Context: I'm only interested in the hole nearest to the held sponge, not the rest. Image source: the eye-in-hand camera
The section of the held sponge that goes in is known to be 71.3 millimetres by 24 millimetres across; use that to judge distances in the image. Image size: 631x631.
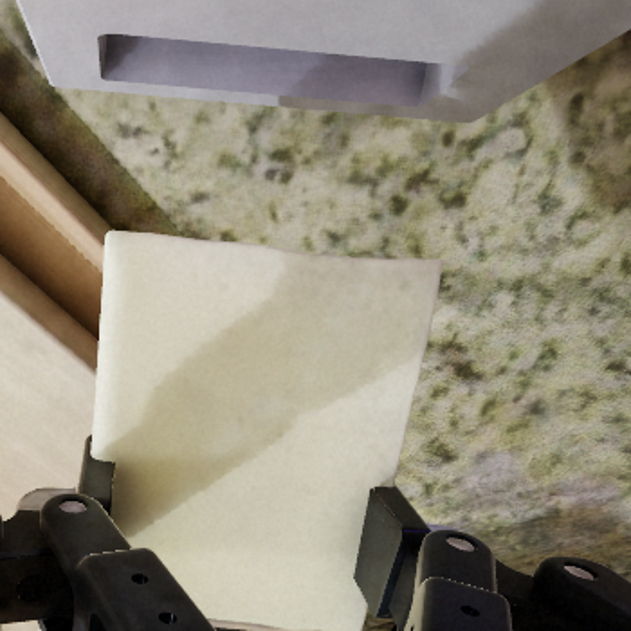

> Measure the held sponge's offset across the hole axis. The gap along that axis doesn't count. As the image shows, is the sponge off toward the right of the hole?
Yes
